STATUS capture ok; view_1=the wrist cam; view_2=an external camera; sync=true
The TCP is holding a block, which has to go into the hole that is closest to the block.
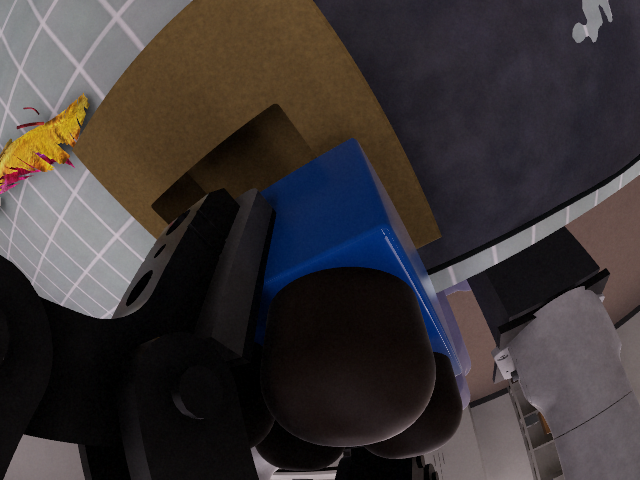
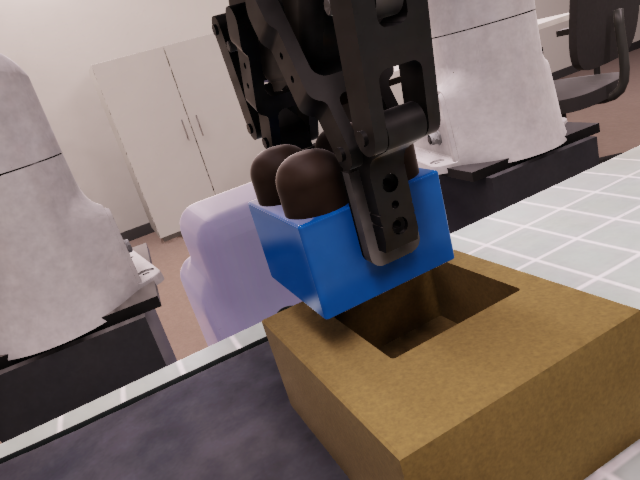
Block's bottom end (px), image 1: (316, 264)
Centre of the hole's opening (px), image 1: (259, 223)
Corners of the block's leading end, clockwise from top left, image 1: (186, 241), (354, 135), (431, 281), (294, 335)
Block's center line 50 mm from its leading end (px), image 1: (316, 419)
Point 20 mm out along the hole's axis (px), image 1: (250, 259)
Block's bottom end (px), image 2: (356, 268)
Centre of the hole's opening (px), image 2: (412, 298)
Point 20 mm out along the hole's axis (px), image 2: (402, 257)
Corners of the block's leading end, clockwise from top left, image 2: (271, 276), (378, 229), (456, 258), (326, 320)
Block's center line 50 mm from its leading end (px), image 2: (328, 160)
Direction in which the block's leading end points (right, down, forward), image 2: [0.26, 0.91, 0.34]
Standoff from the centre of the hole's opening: 18.1 mm
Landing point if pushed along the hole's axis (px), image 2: (366, 303)
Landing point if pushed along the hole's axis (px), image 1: (315, 230)

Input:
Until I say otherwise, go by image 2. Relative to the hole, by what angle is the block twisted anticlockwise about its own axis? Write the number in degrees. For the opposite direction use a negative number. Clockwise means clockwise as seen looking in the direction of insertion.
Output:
0

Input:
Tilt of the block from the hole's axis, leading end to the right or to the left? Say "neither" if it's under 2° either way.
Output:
neither

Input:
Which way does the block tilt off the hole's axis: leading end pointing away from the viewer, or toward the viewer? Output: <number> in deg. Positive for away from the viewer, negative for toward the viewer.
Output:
1

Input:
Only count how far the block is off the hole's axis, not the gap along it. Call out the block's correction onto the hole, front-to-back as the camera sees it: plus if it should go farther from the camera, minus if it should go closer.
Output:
-6.2 mm

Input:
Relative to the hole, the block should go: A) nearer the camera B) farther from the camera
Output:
A

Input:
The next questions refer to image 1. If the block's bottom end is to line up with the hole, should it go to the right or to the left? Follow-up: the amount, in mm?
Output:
Left, 21.4 mm

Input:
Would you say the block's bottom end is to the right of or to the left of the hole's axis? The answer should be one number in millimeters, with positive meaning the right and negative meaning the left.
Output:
21.4
